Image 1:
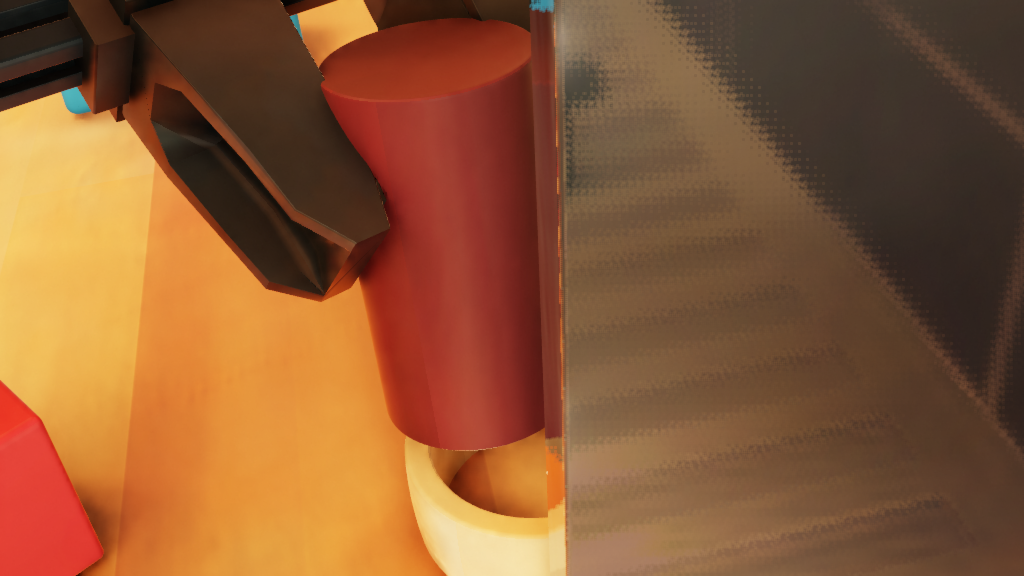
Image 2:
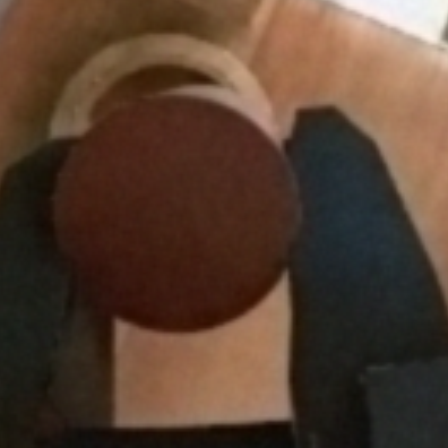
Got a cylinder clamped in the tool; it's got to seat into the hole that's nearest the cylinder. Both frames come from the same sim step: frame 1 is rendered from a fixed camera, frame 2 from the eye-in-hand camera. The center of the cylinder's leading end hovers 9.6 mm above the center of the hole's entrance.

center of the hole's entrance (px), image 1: (539,430)
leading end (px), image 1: (480,391)
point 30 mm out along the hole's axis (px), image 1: (520,271)
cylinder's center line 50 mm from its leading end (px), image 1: (427,61)
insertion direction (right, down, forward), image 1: [0.10, 0.78, 0.62]
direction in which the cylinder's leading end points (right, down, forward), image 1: [0.12, 0.85, 0.52]
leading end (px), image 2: (201,166)
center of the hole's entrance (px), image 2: (162,146)
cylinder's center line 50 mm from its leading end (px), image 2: (175,215)
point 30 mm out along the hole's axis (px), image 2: (153,141)
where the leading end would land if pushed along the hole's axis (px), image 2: (201,166)
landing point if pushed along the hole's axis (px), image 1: (488,438)
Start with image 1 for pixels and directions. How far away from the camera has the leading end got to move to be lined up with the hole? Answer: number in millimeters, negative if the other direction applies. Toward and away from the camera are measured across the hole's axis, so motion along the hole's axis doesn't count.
0
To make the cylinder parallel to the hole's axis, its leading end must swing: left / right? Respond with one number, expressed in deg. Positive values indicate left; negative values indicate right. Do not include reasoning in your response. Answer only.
0
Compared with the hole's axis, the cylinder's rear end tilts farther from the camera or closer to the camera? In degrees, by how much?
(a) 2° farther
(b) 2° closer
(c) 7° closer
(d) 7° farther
d
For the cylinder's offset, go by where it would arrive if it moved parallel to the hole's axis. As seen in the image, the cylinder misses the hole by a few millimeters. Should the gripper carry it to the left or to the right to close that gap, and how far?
To the right, 8 mm
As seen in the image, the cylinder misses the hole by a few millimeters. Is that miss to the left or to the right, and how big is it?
To the left, 8 mm
